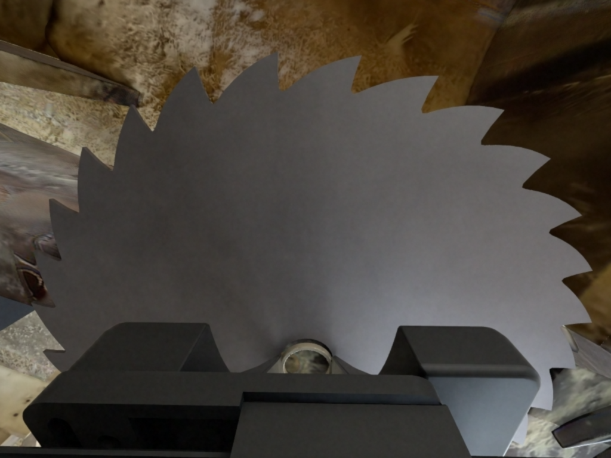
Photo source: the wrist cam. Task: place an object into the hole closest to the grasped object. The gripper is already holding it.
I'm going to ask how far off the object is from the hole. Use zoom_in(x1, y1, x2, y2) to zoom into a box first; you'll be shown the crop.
zoom_in(250, 300, 360, 410)
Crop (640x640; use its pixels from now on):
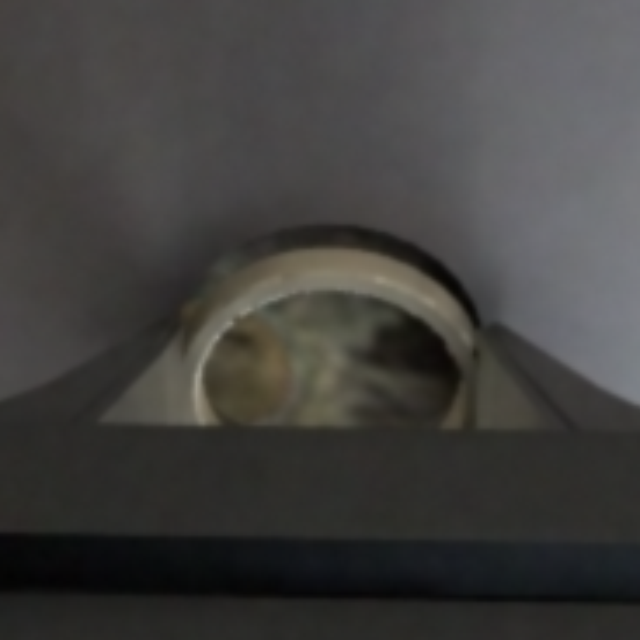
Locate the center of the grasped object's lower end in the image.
(330, 371)
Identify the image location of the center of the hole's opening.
(329, 349)
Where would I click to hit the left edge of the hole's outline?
(174, 346)
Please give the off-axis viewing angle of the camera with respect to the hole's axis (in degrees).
45
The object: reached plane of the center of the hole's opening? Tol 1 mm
yes
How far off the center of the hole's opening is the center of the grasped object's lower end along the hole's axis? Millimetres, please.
1 mm
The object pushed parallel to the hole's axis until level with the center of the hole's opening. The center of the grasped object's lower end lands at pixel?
(330, 365)
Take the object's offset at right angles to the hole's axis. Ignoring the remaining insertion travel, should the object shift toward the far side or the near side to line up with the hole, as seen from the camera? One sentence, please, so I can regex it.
It should shift toward the near side.
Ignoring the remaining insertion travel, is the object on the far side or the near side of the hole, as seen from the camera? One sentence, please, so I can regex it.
It is on the far side.
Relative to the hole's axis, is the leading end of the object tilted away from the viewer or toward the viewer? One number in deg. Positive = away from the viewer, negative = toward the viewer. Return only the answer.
0
